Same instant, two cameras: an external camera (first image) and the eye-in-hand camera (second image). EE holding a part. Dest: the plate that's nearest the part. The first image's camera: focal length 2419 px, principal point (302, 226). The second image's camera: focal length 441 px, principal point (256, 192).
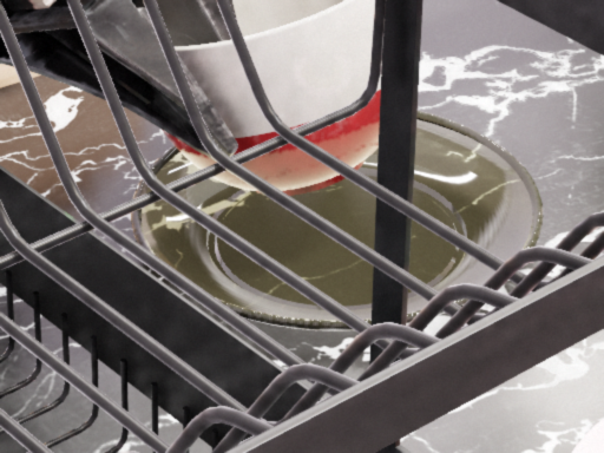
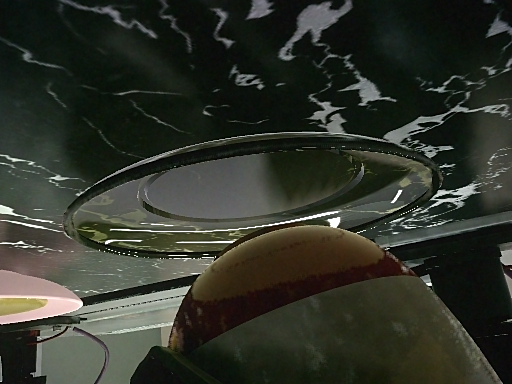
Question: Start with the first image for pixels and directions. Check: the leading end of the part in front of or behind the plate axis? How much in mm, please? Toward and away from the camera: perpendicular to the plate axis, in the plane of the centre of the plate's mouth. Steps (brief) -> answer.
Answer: The first image: leading end at (309, 169), plate at (336, 204)
The second image: leading end at (264, 252), plate at (256, 222)
Let g be the gap along the axis, d the offset away from the first image's camera, and s the offset to the right in the first image
s ≈ -10.5 mm
In the first image it looks 12.9 mm out along the axis: 0.84 g + 0.54 d = 12.9
In the second image it looks 1.7 mm across the axis (right is positive): 0.98 d - 0.19 s = 1.7
Solving: g = 15.6 mm, d = -0.3 mm
Final answer: 0.3 mm in front
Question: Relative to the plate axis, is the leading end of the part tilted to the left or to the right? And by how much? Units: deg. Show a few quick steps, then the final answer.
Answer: Leading end at (309, 169)
50 mm back along its center line: (273, 47)
If it were straight, that would be at (308, 53)
The difference has a component of 34.5 px to the left
At about 2.73 px/mm, that's 34.5 / 2.73 = 12.6 mm
Its back end leans asin(12.6 / 50) = 15° that way, so its leading end points to the right
Final answer: 15 deg right
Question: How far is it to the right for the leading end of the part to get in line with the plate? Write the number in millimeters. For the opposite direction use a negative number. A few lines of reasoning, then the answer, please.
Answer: Leading end at (309, 169), plate at (336, 204)
Gap along the axis ≈ 15.6 mm
Pushed straight in, it lands at (309, 204)
Its miss has a component of 27.6 px to the left
Scale that way ≈ 2.64 px/mm
Offset = 27.6 / 2.64 = 10.5 mm
Final answer: 10.5
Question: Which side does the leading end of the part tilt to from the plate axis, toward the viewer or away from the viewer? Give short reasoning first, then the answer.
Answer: If it were straight, the part would be seen about 58° from end-on
It's seen about 69° from end-on
Its back end leans 69 - 58 = 11° away from the viewer, so its leading end points toward the viewer
Final answer: Toward
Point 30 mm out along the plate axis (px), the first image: (336, 136)
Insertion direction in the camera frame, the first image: [0.01, 0.84, 0.55]
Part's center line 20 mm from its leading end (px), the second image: (281, 298)
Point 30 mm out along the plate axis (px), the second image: (265, 291)
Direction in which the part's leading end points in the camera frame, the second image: [-0.32, -0.80, 0.50]
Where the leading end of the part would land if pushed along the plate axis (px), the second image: (259, 215)
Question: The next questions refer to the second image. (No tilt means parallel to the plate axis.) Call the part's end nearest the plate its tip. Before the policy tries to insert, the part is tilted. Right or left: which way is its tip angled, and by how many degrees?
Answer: Left, 12 degrees
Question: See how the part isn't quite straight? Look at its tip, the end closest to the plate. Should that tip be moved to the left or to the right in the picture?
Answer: Right
